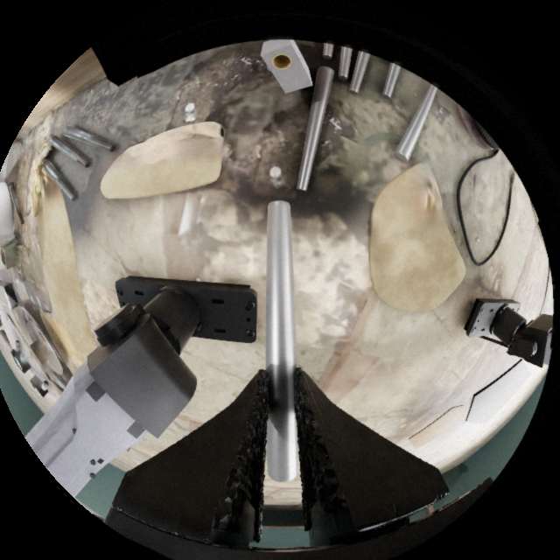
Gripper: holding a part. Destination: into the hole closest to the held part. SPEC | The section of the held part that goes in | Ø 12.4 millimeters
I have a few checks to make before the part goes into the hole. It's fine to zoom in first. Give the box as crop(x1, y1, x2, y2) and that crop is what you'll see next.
crop(130, 0, 460, 330)
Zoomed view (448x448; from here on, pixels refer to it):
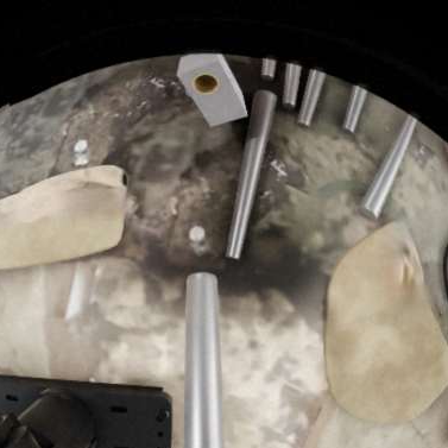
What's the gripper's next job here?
Tilt the part's tail end 5° nearer to the camera, pivoting on its leading end. Shift the part 1.6 mm to the right and 9.3 mm nearer to the camera. Then slide it straight in.
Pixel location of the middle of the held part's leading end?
(201, 277)
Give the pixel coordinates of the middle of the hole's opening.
(205, 83)
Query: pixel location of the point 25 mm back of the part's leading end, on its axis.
(202, 347)
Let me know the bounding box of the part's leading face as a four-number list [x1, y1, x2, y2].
[186, 271, 216, 282]
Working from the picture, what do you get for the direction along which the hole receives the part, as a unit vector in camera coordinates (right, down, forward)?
[0.00, -0.99, 0.12]
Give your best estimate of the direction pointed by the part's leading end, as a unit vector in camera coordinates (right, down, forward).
[-0.01, -1.00, 0.04]
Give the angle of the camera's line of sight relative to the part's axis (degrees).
67
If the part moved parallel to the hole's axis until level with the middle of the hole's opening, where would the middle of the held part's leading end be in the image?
(202, 95)
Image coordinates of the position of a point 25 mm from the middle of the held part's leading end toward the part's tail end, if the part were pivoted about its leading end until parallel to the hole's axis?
(201, 346)
